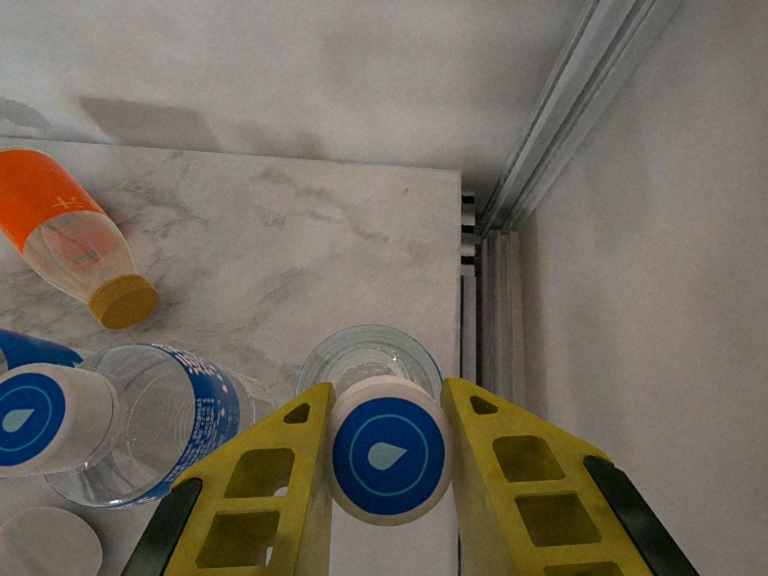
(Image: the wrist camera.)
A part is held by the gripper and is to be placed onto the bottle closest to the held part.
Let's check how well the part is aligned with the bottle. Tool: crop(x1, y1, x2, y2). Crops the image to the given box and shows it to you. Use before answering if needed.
crop(220, 240, 520, 540)
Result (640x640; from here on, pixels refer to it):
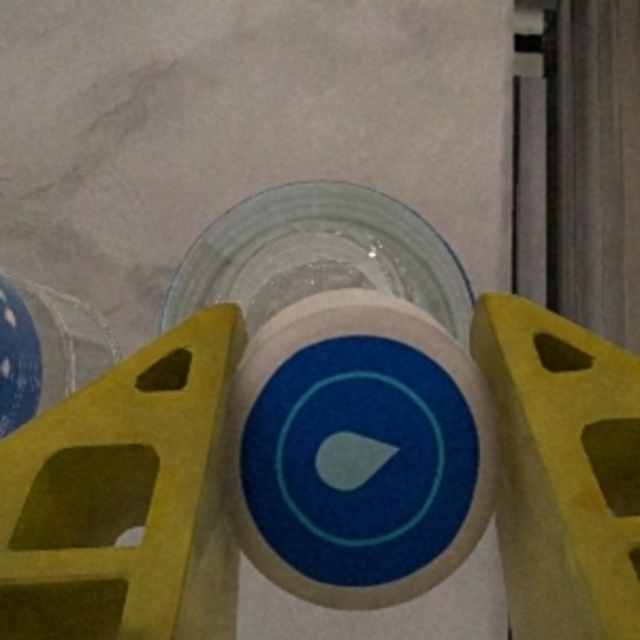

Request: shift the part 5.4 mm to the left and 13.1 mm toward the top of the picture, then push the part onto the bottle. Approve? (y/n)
No. Swing the part's upper end 2° to the left and 12° toward the top of the picture, pivoting on its lower end. Then make that move, and push it straight on.
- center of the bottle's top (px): (311, 314)
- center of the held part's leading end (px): (352, 420)
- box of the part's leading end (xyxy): [222, 288, 480, 557]
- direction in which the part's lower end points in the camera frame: [-0.05, 0.13, 0.99]
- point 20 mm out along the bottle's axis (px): (305, 298)

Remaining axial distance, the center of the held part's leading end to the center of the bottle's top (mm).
Can't tell exactly when looking along the axis: roughly 4 to 16 mm. A side view would help.
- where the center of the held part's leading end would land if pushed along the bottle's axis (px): (351, 418)
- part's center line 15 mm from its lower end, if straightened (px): (354, 424)
